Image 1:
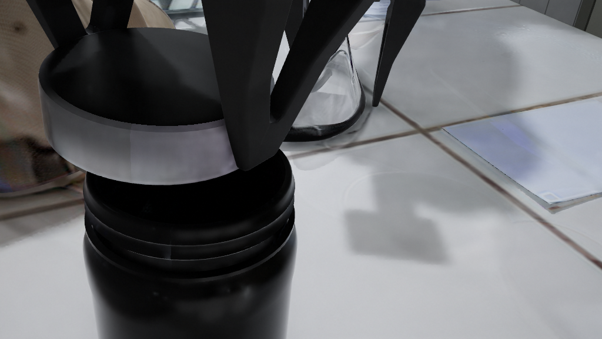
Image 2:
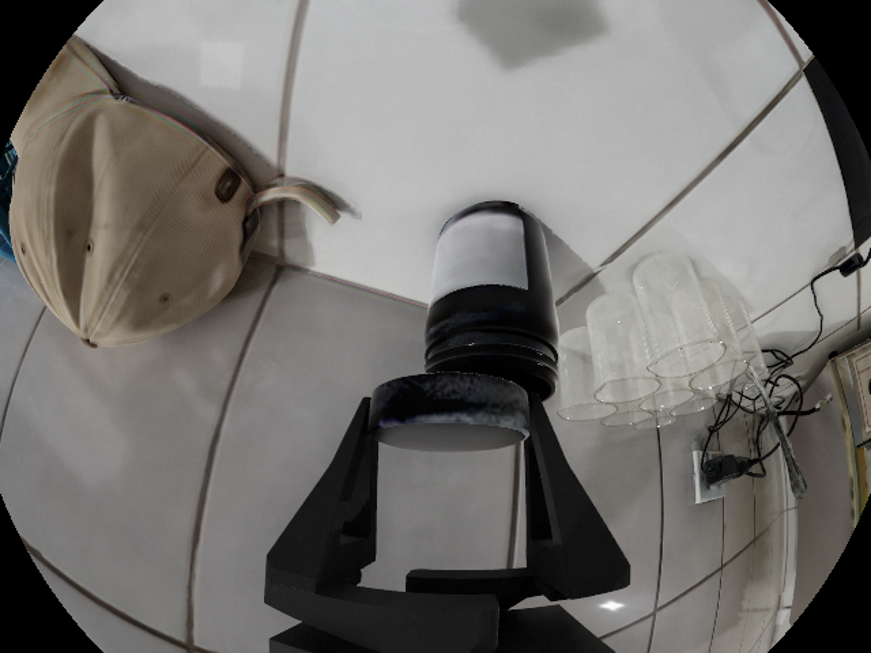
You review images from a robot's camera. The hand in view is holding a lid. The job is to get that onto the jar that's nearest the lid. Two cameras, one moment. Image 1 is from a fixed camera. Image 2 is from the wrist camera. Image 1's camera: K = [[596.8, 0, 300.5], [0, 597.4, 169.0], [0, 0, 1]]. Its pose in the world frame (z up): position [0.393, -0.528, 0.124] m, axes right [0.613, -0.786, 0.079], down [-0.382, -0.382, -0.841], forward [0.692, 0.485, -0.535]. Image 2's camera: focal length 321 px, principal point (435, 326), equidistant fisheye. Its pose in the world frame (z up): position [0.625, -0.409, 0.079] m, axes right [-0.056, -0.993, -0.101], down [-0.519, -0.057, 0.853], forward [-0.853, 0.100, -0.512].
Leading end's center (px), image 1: (161, 120)
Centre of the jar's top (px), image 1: (191, 167)
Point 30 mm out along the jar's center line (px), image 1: (189, 69)
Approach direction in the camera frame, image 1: [-0.08, 0.84, 0.53]
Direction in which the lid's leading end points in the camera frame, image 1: [-0.14, 0.81, 0.57]
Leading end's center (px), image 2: (449, 402)
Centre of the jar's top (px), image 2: (490, 393)
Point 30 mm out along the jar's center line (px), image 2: (487, 461)
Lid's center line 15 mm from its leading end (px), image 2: (448, 437)
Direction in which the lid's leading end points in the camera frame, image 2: [0.03, -0.85, 0.52]
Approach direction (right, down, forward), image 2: [0.10, -0.85, 0.51]
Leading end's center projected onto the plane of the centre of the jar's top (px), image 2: (450, 387)
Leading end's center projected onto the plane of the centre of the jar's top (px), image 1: (162, 139)
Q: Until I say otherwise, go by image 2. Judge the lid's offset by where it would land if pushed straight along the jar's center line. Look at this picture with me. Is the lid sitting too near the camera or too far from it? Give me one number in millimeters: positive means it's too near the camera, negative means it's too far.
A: +4.7 mm
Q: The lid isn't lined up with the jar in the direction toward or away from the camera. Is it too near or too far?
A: Too near
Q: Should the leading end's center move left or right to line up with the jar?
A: Right
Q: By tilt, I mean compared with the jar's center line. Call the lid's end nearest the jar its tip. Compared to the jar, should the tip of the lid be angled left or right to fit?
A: Right.
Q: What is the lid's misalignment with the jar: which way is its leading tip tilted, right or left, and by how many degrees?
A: Left, 4 degrees
